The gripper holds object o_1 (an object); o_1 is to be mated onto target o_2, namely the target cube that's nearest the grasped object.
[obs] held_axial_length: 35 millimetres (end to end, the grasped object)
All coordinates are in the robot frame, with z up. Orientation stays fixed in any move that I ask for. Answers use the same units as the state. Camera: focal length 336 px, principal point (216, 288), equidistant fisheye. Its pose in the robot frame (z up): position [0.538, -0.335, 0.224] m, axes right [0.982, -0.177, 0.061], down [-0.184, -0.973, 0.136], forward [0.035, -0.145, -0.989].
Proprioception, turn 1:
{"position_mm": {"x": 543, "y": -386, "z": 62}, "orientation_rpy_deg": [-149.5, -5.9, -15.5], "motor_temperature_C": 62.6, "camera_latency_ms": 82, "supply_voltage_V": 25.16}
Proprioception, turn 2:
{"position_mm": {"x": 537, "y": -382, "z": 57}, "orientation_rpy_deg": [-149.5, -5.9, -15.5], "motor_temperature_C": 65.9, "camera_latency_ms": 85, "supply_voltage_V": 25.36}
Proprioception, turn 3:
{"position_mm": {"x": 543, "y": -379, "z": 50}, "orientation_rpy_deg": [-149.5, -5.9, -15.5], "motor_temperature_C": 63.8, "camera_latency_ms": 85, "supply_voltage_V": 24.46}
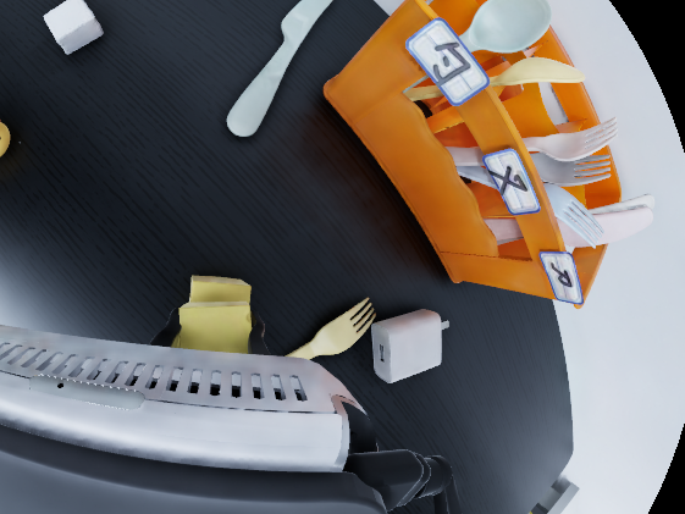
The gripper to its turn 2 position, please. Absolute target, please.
{"x": 537, "y": -382, "z": 57}
